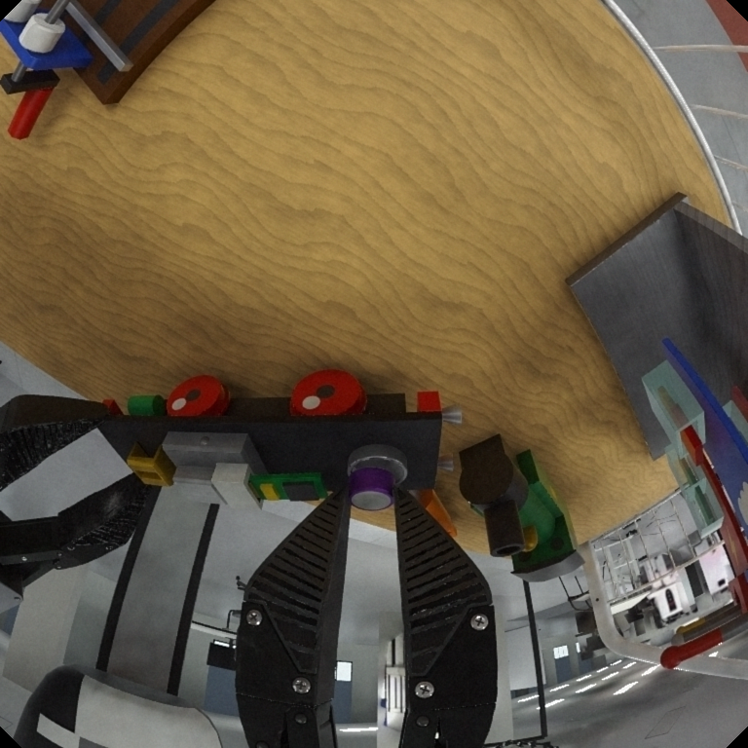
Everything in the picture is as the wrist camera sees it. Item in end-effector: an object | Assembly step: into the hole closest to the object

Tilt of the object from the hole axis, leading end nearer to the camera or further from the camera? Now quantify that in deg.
0°
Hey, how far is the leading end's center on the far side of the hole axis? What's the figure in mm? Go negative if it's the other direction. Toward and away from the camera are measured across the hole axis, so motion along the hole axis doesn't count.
3.3
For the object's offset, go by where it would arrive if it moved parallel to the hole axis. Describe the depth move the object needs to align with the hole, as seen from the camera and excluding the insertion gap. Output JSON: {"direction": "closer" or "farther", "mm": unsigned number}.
{"direction": "closer", "mm": 3.3}
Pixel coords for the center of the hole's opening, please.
[377, 473]
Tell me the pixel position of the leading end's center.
[371, 478]
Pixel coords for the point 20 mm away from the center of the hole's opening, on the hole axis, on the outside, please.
[376, 520]
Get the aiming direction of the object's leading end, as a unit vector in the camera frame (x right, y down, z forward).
[0.02, -0.65, 0.76]
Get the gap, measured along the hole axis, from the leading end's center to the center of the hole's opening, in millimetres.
0.2 mm
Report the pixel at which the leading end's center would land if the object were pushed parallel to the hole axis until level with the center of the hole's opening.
[371, 478]
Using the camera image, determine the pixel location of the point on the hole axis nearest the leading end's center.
[377, 474]
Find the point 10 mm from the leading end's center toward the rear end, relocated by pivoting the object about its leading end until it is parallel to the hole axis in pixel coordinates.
[371, 501]
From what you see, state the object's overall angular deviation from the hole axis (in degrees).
1°
